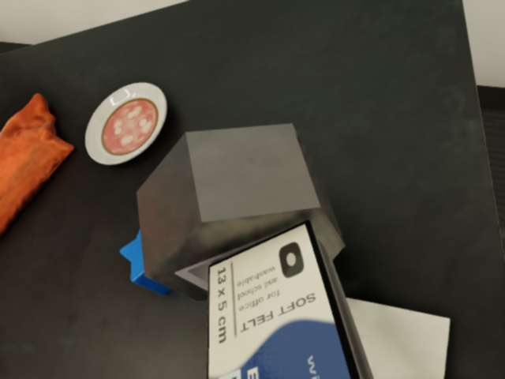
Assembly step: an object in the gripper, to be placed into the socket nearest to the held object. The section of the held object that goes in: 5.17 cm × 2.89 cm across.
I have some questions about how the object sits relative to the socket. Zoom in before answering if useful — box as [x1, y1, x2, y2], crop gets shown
[120, 119, 380, 379]
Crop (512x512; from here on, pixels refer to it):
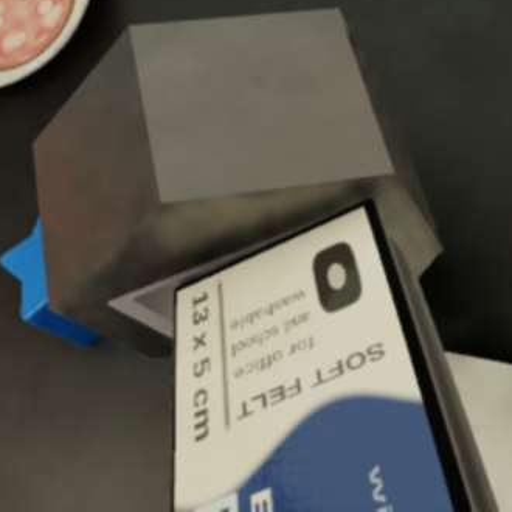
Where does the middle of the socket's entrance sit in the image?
(256, 280)
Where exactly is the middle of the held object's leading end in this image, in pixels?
(296, 283)
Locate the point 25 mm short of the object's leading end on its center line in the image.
(309, 359)
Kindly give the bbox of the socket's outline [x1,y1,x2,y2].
[130, 218, 375, 332]
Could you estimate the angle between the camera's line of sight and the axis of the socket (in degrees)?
67.0 deg
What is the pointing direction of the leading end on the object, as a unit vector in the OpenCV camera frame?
[-0.08, -0.51, 0.86]
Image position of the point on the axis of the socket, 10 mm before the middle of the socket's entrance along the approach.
(265, 317)
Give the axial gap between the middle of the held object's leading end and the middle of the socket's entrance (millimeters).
8.6 mm
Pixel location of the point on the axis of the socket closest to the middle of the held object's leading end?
(264, 311)
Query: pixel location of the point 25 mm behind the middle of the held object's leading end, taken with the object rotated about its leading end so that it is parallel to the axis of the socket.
(323, 385)
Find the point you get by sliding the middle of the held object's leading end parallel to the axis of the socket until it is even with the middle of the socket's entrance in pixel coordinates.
(288, 250)
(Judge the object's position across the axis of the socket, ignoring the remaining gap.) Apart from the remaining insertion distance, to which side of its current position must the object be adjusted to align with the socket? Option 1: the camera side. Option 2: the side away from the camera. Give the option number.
2
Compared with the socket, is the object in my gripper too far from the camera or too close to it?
It's too close to the camera.
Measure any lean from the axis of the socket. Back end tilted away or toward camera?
toward
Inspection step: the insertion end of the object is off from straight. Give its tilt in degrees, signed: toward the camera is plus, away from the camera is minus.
-27.5°
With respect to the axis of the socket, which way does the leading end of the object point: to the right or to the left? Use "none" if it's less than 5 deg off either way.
none
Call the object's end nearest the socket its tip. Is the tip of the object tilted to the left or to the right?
The tip is tilted to the right.
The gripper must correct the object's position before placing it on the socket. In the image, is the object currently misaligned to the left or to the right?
To the right
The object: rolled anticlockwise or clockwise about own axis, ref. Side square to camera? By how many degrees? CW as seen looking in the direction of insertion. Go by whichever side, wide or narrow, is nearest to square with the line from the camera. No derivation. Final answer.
Anticlockwise, 18.2 deg
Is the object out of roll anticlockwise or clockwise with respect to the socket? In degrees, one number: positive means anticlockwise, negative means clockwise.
0.2
